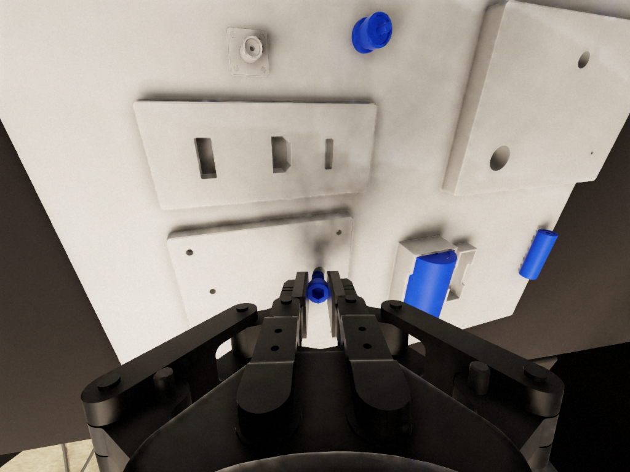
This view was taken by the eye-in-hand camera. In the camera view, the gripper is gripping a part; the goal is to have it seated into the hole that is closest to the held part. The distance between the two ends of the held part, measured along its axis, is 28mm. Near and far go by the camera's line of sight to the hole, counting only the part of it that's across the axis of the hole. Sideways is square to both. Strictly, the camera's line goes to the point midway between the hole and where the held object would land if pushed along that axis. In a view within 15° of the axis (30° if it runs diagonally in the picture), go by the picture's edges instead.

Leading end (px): (317, 276)
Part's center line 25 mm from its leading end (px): (317, 291)
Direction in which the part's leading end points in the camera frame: [0.01, -0.20, 0.98]
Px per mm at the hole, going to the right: 1.4
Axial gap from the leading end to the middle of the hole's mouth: 4.1 mm
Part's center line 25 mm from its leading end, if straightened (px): (331, 300)
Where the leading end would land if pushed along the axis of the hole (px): (316, 272)
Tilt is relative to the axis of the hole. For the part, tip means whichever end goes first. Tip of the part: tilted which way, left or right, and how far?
9.5° to the right
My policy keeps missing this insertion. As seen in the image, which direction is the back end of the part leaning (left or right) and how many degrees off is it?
Left, 9.5 degrees
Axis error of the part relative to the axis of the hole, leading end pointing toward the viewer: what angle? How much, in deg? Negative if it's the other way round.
-22.9
